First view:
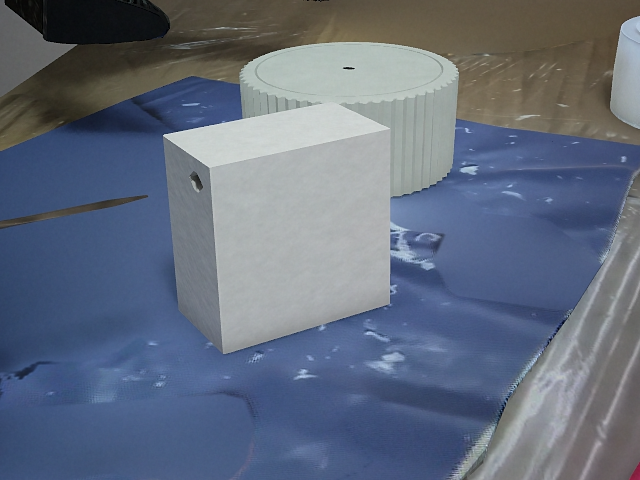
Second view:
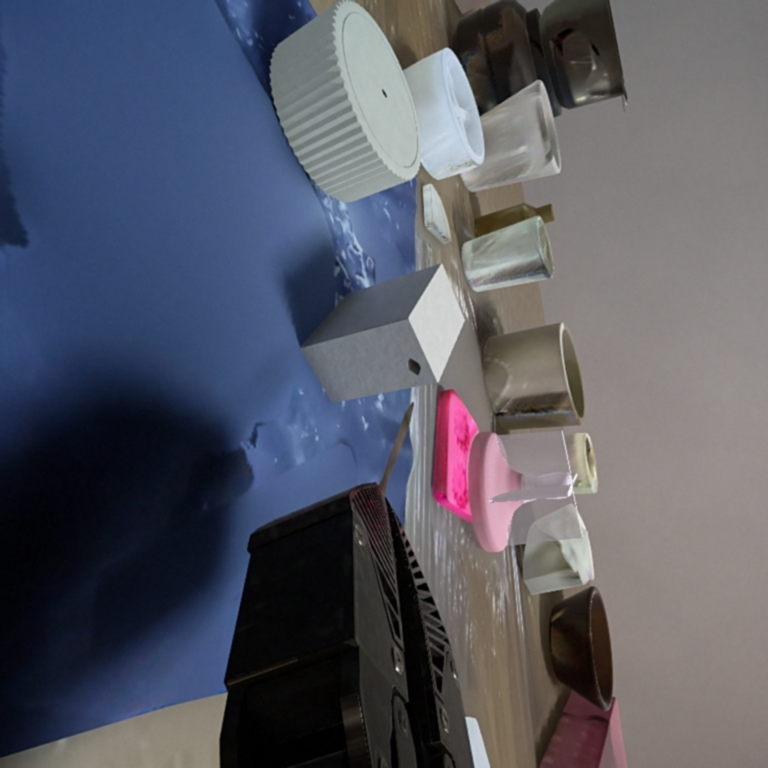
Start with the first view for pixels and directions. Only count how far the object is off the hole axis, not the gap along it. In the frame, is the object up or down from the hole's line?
It's down from the line in the frame.

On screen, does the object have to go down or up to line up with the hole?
Up

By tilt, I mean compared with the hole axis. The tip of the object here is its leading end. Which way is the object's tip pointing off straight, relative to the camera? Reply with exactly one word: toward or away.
away

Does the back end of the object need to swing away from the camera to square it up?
Yes

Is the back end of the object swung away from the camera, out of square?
No

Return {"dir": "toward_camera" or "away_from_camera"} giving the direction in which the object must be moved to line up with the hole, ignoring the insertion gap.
{"dir": "away_from_camera"}

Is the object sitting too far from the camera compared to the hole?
No

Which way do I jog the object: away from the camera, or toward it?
away
